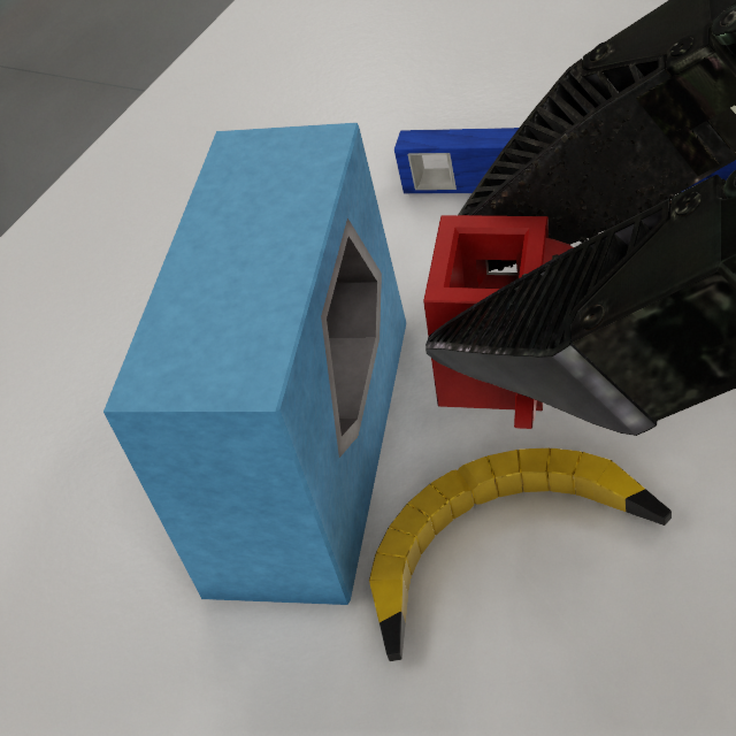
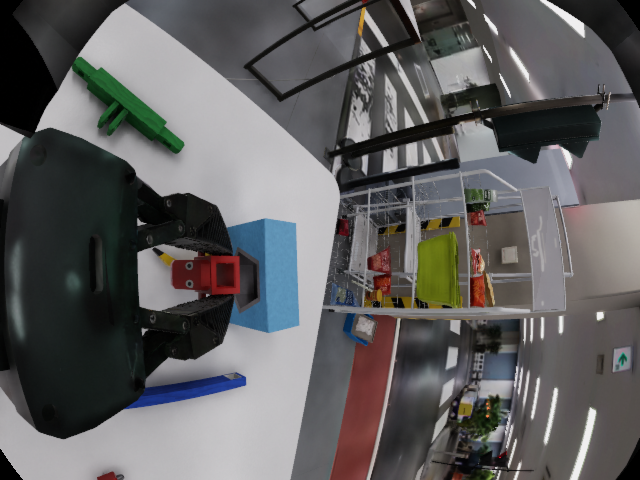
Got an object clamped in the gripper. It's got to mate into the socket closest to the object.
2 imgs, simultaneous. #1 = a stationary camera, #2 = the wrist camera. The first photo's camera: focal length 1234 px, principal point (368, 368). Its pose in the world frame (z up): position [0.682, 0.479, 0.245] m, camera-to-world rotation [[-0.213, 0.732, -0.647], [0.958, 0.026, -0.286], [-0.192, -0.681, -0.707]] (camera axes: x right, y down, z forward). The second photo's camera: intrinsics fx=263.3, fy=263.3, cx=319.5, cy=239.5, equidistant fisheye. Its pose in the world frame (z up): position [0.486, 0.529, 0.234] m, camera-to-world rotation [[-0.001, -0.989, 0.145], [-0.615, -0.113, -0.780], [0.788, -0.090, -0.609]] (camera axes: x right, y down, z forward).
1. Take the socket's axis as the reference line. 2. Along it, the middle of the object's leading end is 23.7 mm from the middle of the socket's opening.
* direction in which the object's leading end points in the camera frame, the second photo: [0.66, 0.06, 0.75]
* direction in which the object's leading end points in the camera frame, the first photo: [-0.98, -0.04, 0.21]

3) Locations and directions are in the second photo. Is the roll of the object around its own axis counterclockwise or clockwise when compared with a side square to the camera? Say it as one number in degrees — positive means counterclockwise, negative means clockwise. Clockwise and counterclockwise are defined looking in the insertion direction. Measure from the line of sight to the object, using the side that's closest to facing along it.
-1
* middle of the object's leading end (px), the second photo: (229, 274)

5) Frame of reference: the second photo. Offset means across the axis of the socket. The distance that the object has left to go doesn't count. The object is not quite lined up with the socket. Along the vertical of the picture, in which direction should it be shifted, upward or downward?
Downward

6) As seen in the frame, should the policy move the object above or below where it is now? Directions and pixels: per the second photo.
Below
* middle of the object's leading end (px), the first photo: (439, 311)
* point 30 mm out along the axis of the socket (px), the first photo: (475, 326)
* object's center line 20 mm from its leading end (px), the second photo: (206, 274)
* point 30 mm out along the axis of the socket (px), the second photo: (216, 281)
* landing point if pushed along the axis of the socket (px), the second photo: (252, 273)

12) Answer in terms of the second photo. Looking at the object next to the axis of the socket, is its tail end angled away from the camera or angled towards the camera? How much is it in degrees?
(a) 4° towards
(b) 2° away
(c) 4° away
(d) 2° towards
c
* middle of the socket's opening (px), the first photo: (352, 328)
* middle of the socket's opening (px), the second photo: (245, 280)

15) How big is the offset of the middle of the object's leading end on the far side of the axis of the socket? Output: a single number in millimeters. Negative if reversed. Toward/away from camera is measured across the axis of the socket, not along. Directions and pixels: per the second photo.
-11.0
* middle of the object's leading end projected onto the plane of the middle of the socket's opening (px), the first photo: (339, 314)

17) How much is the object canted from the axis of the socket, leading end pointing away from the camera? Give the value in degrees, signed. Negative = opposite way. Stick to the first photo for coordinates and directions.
-2

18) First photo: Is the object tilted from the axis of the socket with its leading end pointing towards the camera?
yes
